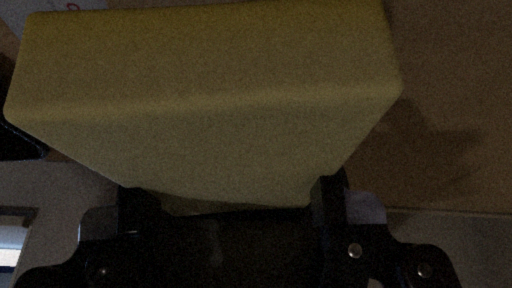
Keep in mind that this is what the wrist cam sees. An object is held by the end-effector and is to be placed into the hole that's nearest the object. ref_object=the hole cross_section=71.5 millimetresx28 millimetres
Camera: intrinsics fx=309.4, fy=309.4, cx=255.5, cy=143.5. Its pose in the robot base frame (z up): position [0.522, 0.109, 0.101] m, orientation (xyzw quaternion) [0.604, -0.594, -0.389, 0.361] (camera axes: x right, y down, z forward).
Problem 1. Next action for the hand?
Tilt the object's back end 5 degrees away from the camera, pivoting on its leading end. Roll it 6 degrees clockwise, as seen from its back end. Shift the object 3.0 mm left. Then slide it straight in.

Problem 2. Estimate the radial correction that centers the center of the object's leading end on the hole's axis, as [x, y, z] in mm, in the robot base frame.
[0.0, 2.8, 1.1]

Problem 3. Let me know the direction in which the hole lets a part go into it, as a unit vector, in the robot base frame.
[-1.00, 0.00, 0.00]

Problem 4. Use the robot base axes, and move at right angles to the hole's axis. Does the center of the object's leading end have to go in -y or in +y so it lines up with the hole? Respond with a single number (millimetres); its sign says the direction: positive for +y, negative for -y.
+2.8

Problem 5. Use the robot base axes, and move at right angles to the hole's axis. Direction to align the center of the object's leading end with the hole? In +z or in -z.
+z

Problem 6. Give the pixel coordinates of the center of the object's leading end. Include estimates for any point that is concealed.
(238, 189)

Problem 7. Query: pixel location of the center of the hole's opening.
(233, 192)

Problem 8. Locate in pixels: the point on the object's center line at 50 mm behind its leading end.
(229, 158)

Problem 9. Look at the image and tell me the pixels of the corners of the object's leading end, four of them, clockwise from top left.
(174, 172), (300, 164), (305, 208), (173, 216)

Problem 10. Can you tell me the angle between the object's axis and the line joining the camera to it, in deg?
13 degrees

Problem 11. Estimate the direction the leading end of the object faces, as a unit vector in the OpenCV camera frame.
[0.01, 0.36, 0.93]

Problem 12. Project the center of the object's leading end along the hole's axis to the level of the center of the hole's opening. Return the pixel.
(238, 190)
